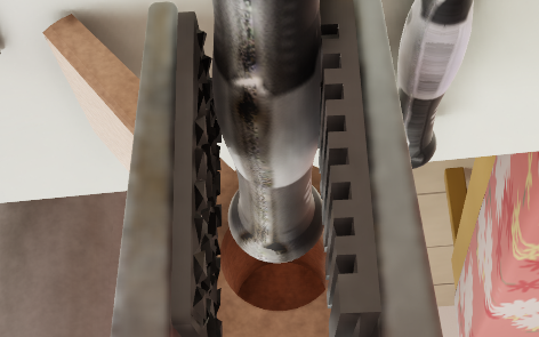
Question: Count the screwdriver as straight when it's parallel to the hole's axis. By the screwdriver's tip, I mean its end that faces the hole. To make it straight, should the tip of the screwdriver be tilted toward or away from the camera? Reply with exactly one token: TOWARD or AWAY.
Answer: TOWARD
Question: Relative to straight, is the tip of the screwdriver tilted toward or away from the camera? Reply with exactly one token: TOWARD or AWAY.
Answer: AWAY
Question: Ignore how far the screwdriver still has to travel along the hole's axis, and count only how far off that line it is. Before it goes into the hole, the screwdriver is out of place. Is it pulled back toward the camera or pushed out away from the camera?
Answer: Pushed out
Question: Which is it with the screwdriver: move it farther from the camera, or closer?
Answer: Move it closer to the camera, 7 mm.
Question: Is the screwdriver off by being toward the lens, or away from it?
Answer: Away from the lens, 7 mm.
